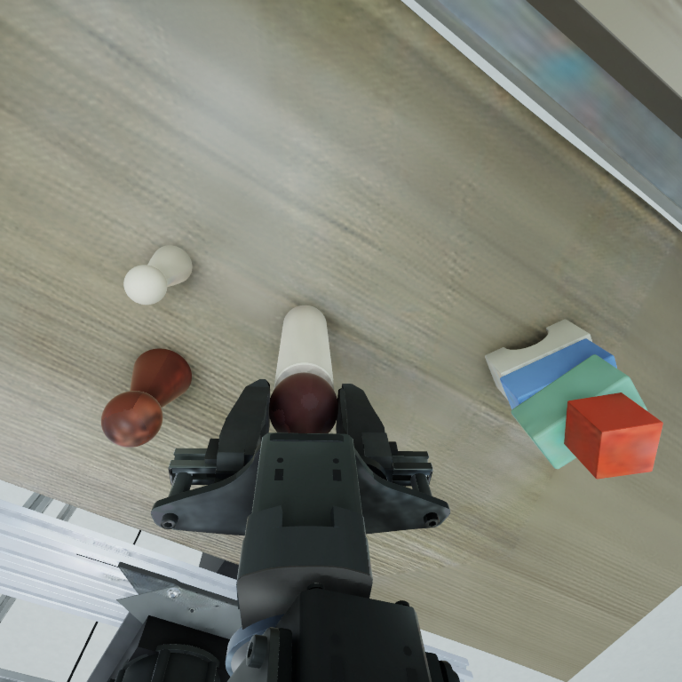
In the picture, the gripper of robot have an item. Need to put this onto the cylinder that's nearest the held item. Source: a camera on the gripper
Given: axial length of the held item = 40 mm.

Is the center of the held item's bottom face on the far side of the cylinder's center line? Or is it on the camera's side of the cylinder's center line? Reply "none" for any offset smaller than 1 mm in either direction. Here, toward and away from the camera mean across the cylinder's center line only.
far side

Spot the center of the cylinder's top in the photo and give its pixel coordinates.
(304, 391)

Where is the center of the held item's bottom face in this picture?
(304, 398)

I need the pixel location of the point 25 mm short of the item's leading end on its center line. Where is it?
(303, 426)

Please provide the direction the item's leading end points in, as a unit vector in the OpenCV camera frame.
[-0.07, -0.37, 0.93]

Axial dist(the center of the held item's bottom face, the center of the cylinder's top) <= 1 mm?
yes

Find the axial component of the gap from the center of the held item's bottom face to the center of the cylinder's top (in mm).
1 mm

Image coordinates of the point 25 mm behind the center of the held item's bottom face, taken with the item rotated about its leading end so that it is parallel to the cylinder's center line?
(303, 427)

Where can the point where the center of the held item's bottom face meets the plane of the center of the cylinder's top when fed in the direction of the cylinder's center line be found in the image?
(304, 397)
